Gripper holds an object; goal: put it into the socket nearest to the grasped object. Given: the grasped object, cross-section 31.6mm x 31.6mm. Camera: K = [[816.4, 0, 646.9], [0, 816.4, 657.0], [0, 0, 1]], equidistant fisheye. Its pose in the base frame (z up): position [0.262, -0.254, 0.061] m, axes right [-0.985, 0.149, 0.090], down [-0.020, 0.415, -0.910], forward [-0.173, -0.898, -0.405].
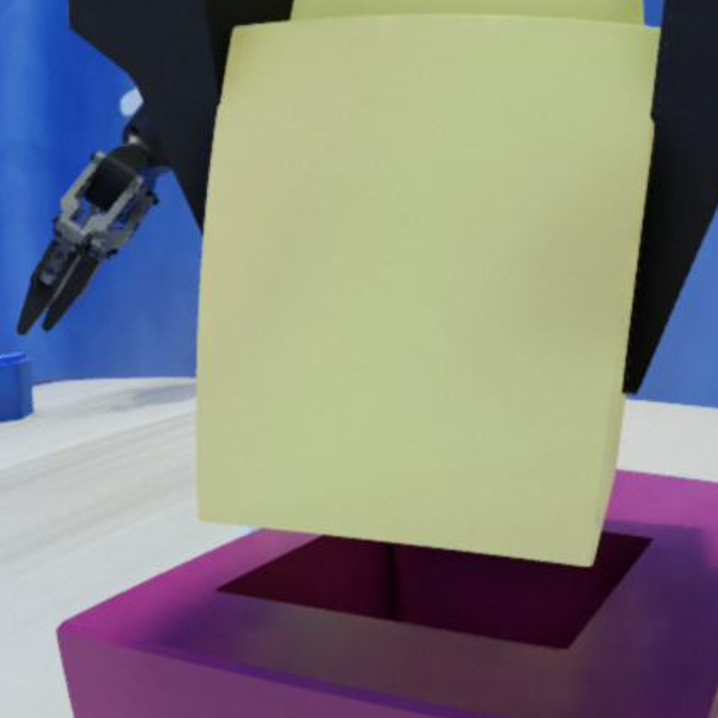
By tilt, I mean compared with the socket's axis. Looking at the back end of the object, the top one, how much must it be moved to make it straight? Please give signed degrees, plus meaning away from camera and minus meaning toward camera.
+2°
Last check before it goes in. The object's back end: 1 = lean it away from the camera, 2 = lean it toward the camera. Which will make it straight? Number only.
1
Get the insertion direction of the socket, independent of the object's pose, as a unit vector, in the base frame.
[0.00, 0.00, -1.00]
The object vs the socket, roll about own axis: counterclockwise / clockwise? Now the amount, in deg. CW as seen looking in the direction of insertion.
Counterclockwise, 11°
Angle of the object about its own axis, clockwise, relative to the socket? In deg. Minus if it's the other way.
-11
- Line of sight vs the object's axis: 75°
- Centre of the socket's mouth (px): [453, 559]
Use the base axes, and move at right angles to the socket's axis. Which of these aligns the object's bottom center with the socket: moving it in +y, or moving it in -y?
-y
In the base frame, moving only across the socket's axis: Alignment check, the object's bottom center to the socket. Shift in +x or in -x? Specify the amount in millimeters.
-x, 2 mm
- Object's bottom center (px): [434, 491]
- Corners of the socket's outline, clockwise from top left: [212, 590], [387, 504], [654, 538], [566, 650]
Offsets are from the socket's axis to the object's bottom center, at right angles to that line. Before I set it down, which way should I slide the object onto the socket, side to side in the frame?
Right
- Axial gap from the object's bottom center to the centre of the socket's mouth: 7 mm
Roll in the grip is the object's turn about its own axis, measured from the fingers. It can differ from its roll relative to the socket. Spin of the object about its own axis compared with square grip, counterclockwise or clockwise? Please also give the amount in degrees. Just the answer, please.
0°
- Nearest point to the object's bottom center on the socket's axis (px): [455, 487]
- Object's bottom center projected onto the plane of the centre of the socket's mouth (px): [434, 564]
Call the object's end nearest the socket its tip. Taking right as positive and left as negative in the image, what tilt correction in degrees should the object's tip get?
3°
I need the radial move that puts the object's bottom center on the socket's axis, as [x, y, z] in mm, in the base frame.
[-1.7, -1.8, 0.0]
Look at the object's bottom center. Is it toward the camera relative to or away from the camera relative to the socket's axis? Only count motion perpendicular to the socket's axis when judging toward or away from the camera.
Toward
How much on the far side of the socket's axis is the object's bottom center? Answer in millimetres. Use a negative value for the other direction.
-2
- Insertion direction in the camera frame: [-0.09, 0.91, 0.41]
